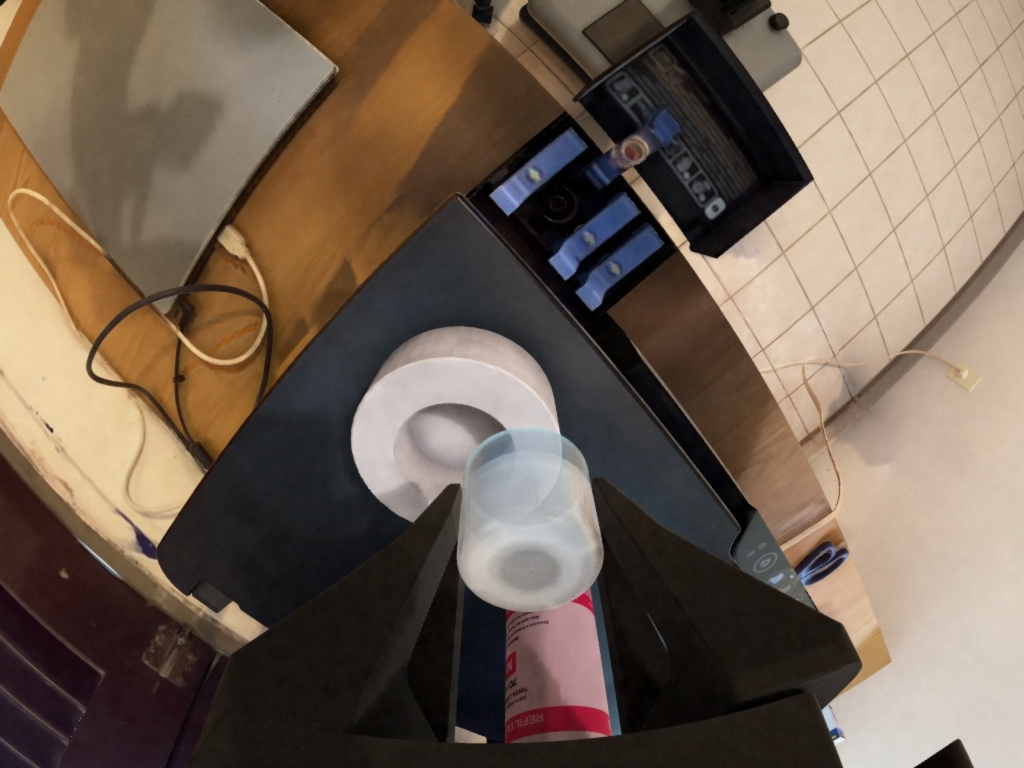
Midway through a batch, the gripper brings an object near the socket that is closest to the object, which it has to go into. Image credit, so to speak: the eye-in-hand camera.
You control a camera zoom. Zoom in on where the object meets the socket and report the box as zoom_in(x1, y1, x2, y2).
zoom_in(310, 210, 700, 600)
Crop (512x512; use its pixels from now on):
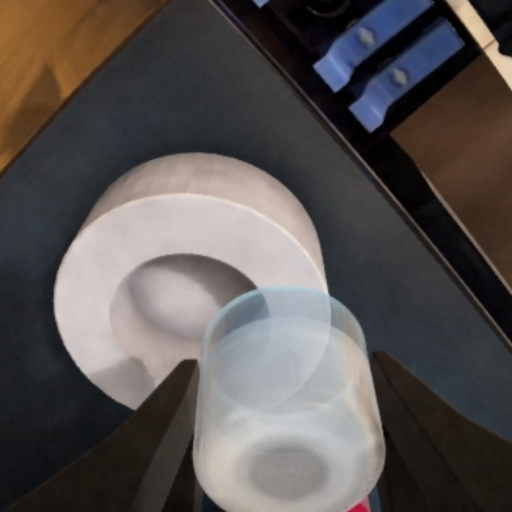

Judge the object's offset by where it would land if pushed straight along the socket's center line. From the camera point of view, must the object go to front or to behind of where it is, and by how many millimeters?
To behind, 3.6 mm

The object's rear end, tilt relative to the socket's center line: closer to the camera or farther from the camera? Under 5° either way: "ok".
ok
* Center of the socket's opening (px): (189, 325)
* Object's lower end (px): (283, 356)
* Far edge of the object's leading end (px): (276, 419)
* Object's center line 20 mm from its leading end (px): (287, 416)
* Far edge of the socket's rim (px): (188, 386)
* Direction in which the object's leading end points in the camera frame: [-0.01, -0.38, 0.93]
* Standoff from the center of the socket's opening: 14.0 mm
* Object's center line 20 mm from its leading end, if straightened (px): (286, 421)
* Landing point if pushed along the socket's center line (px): (282, 319)
